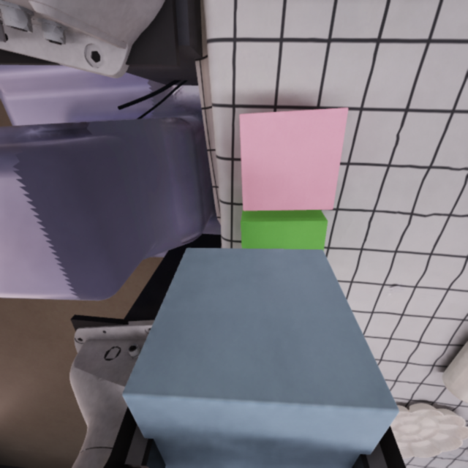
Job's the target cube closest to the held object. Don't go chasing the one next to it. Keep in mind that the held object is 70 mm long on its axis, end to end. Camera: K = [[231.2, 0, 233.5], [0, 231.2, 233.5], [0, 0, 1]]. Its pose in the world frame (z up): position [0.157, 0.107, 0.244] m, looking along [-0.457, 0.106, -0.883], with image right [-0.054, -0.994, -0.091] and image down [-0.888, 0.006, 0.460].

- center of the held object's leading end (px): (252, 297)
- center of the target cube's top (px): (282, 243)
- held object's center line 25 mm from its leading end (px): (252, 335)
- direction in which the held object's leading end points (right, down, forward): [0.07, -0.50, 0.86]
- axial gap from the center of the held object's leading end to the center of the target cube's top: 0.0712 m
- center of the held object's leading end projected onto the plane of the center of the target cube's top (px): (254, 239)
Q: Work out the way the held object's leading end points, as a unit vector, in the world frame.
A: [0.05, 0.02, -1.00]
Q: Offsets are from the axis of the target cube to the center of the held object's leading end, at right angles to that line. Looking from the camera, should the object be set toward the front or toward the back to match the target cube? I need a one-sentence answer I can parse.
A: It should be set toward the back.
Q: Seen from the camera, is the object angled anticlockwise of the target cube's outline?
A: No
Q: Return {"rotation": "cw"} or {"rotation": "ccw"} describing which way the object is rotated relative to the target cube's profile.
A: {"rotation": "cw"}
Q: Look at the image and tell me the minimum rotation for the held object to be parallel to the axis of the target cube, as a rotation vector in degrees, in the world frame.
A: [-1, 3, 0]
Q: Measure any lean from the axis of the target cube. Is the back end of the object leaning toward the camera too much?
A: No
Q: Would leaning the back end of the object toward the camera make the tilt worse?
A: No
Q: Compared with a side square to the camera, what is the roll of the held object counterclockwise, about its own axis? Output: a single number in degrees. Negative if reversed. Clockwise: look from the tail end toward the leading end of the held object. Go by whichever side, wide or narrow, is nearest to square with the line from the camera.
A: -1
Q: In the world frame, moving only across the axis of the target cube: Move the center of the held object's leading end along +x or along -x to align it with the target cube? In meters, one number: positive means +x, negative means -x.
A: -0.0040
